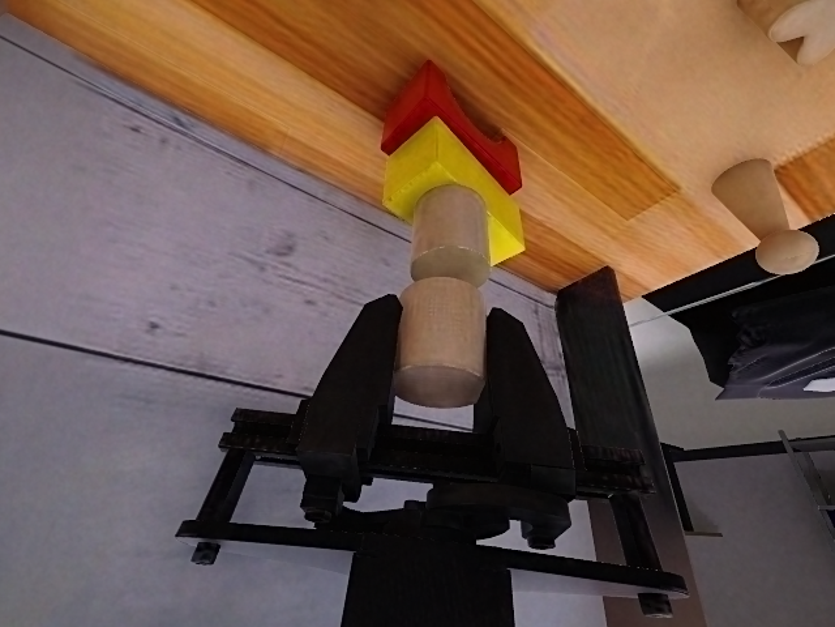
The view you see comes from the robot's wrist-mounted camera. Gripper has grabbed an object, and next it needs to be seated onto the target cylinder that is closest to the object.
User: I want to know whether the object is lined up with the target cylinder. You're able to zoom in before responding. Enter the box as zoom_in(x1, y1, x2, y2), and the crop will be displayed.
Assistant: zoom_in(340, 210, 550, 420)
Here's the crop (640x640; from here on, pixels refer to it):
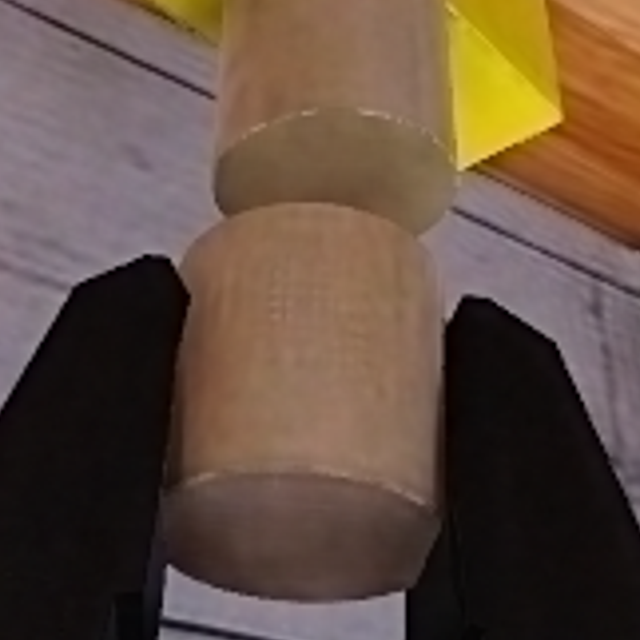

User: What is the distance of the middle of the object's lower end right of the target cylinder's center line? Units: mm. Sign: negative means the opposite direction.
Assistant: -2.7

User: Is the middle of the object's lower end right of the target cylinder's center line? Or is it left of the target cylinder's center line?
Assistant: left

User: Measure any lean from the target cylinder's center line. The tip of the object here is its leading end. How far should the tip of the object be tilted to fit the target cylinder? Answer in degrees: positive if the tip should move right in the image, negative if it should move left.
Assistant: -2°

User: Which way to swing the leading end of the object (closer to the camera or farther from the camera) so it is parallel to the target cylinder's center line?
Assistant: closer

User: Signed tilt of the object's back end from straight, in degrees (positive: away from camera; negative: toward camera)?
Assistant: -6°
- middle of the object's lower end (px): [309, 289]
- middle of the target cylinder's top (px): [334, 192]
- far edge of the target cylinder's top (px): [332, 260]
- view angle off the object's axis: 52°
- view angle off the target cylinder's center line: 53°
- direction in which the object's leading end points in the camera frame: [0.08, -0.80, 0.59]
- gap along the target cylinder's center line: 13.1 mm
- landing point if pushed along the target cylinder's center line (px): [310, 192]
